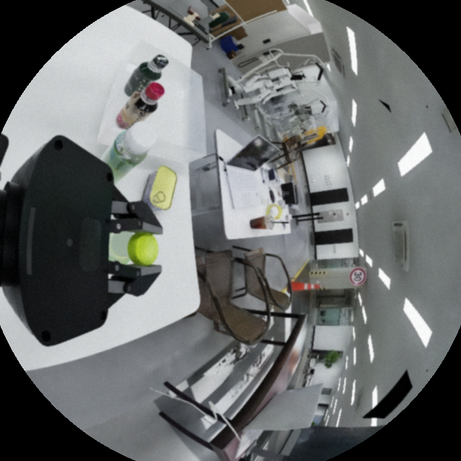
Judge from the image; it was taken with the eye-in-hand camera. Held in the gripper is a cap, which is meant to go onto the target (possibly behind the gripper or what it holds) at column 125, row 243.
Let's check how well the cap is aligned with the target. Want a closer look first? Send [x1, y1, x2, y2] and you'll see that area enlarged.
[100, 190, 200, 290]
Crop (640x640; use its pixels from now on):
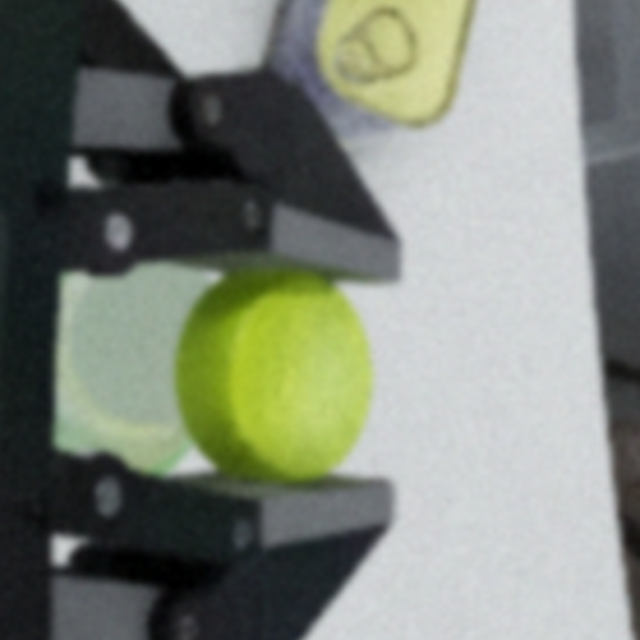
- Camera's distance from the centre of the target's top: 17.7 cm
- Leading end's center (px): (255, 375)
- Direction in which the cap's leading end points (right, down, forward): [-0.95, 0.05, 0.32]
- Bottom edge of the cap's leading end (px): (261, 480)
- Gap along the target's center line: 15.2 mm
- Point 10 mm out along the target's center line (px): (187, 338)

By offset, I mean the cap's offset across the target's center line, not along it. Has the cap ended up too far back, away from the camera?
Yes

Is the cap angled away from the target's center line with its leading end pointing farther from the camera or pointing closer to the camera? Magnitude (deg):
15 degrees closer

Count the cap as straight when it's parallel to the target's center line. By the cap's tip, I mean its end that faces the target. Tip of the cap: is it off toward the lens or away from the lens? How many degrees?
Toward the lens, 15°
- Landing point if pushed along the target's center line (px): (214, 376)

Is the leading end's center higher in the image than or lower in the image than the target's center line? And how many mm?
5.8 mm lower

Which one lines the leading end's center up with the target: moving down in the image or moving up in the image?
Up
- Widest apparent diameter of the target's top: 172 px
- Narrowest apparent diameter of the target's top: 148 px
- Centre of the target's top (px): (163, 340)

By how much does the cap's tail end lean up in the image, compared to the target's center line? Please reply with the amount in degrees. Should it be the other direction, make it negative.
-2

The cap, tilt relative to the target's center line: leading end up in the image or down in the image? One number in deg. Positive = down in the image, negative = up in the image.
-2
